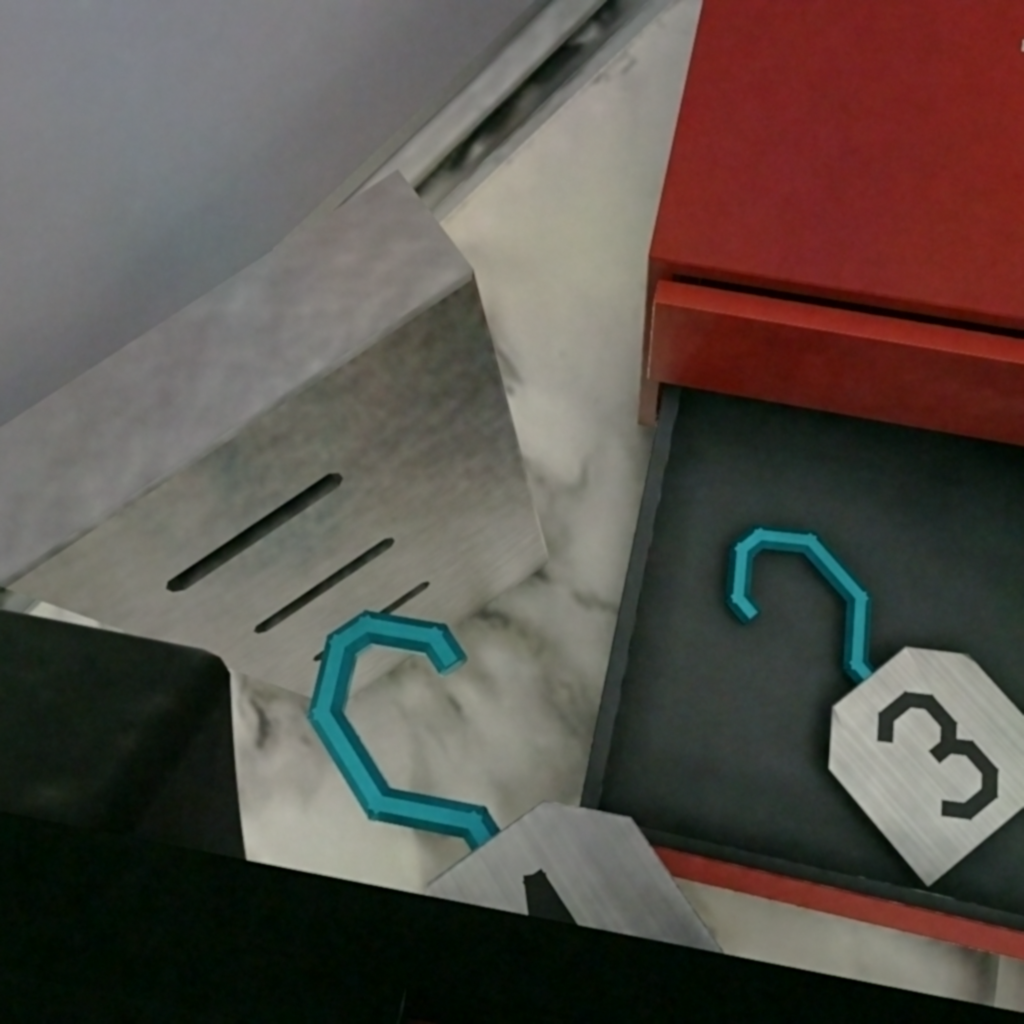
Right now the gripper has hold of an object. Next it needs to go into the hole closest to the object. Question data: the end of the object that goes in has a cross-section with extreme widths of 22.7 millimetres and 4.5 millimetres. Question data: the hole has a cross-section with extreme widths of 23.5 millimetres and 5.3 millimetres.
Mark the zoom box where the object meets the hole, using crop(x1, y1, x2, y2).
crop(160, 370, 710, 920)
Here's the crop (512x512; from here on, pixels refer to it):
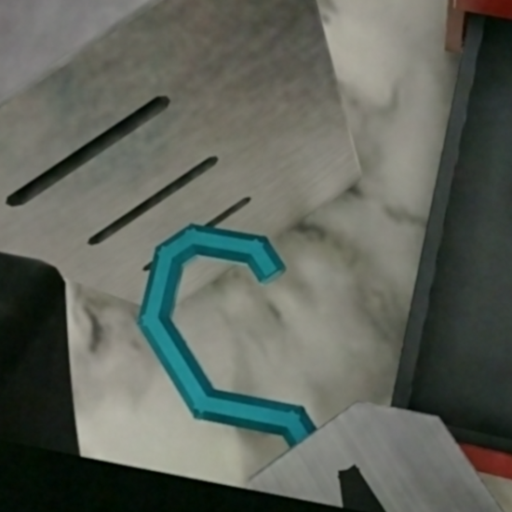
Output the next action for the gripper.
Swing the object's tail end 3 degrees farther from the camera, pivoting on its leading end. Roll it 2 degrees counterclockwise, as seen from its tail end. Shift the object 2 mm farther from the camera. Then slide it straight in.
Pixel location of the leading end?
[174, 236]
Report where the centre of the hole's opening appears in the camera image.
[153, 200]
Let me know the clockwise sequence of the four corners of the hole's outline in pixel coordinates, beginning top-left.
[83, 241], [214, 153], [220, 161], [94, 247]
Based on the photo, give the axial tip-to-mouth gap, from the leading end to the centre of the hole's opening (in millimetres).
7
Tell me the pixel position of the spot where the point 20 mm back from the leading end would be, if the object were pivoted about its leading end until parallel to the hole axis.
[246, 348]
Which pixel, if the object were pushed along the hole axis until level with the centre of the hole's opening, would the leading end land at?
[150, 199]
